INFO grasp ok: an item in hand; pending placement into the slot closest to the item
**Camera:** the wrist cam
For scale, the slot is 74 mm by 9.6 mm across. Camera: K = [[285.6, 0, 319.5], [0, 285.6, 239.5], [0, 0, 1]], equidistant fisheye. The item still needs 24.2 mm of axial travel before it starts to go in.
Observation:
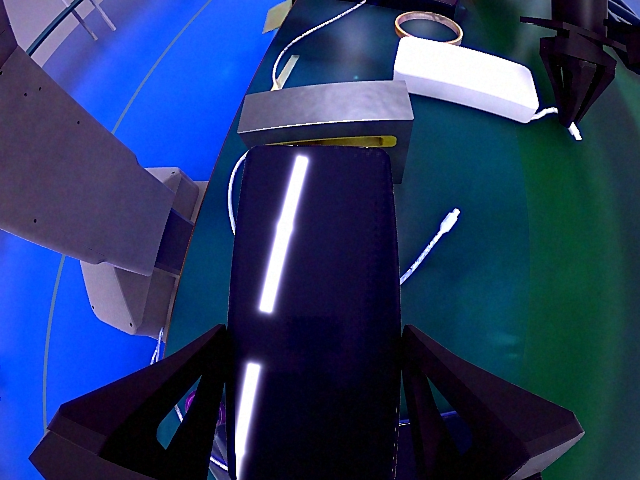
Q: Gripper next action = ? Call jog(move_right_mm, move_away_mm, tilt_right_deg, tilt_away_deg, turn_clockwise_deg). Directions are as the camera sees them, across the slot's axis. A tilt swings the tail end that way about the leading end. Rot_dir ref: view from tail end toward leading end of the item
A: jog(4.1, 29.3, 0, 0, -10)
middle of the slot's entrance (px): (325, 144)
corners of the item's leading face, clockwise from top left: (251, 143), (384, 146), (381, 155), (254, 152)
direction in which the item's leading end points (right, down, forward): [0.02, -0.95, 0.30]
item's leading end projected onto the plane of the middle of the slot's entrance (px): (319, 113)
